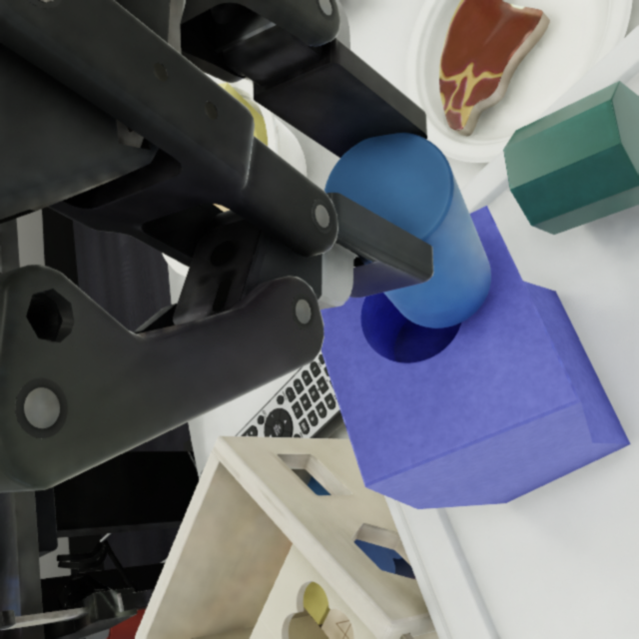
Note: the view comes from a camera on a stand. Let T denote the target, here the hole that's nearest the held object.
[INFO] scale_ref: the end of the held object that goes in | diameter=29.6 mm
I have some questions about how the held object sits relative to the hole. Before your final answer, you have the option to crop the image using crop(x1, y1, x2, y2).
crop(260, 110, 600, 450)
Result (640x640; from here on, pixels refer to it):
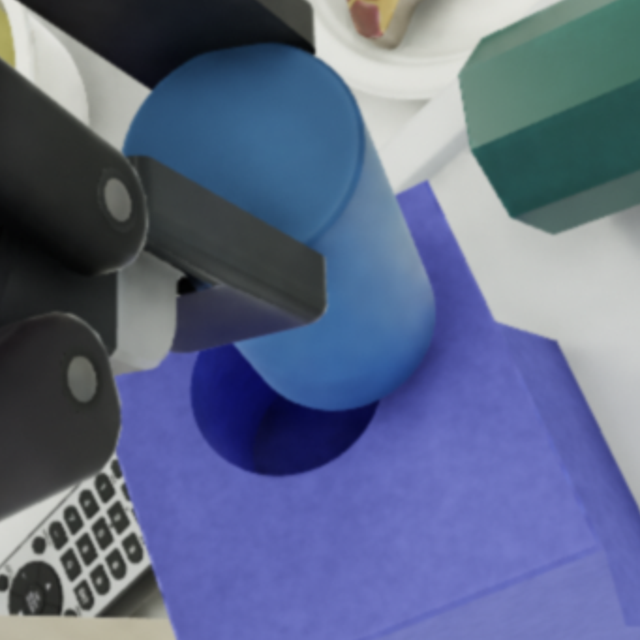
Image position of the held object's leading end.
[338, 319]
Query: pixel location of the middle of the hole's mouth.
[284, 380]
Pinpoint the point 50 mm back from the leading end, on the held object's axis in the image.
[260, 187]
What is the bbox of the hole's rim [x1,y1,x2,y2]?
[190, 289, 382, 475]
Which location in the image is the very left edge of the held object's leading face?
[245, 332]
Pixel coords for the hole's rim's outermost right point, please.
[383, 367]
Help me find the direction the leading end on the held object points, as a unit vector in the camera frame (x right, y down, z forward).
[0.34, 0.28, 0.90]
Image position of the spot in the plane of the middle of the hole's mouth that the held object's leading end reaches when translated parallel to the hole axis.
[341, 323]
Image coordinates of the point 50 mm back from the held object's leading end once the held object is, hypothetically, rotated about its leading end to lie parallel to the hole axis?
[247, 169]
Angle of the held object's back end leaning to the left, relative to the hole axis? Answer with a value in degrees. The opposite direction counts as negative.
-2
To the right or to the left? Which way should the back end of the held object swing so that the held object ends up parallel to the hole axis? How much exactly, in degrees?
left, 2°
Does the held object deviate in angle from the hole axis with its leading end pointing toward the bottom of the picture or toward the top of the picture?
up
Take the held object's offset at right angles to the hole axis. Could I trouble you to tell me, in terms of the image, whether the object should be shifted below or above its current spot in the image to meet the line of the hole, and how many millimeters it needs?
Below, 8.3 mm
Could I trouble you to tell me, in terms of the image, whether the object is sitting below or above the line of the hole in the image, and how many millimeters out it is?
Above, 8.3 mm
